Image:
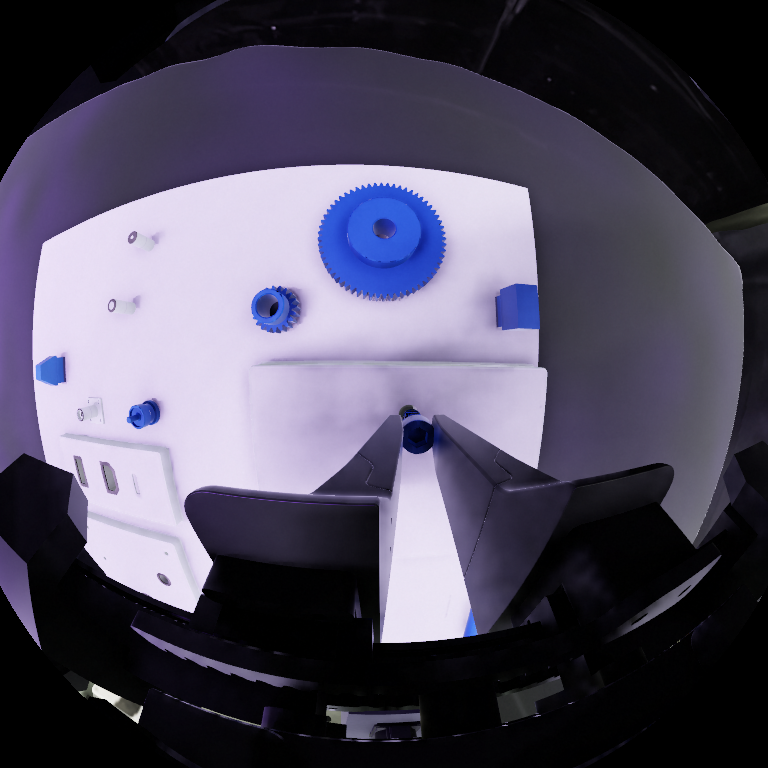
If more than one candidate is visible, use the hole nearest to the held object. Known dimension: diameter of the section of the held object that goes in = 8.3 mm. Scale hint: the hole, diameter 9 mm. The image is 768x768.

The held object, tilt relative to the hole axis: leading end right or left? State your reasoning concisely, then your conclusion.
Leading end at [411, 417]
20 mm back along its center line: [415, 430]
If it were straight, that would be at [420, 429]
The difference has a component of 5.3 px left
At about 2.59 px/mm, that's 5.3 / 2.59 = 2.0 mm
Its rear end leans asin(2.0 / 20) = 6° that way, so its leading end points right
So: right
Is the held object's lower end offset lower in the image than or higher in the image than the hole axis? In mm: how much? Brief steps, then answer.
Leading end at [411, 417], hole at [408, 414]
Gap along the axis ≈ 5.8 mm
Pushed straight in, it lands at [409, 414]
Its miss has a component of 0.3 px down in the image
Scale that way ≈ 2.11 px/mm
Offset = 0.3 / 2.11 = 0.1 mm
So: lower, 0.1 mm
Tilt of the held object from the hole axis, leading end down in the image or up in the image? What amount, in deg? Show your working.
Leading end at [411, 417]
20 mm back along its center line: [415, 430]
If it were straight, that would be at [420, 429]
The difference has a component of 1.5 px down in the image
At about 2.54 px/mm, that's 1.5 / 2.54 = 0.6 mm
Its rear end leans asin(0.6 / 20) = 2° that way, so its leading end points up in the image
So: up, 2 deg
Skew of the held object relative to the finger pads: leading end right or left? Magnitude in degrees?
right, 2 deg
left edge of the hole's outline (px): [398, 414]
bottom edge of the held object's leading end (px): [411, 426]
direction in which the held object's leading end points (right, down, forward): [0.02, -0.14, 0.99]
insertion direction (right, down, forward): [-0.08, -0.11, 0.99]
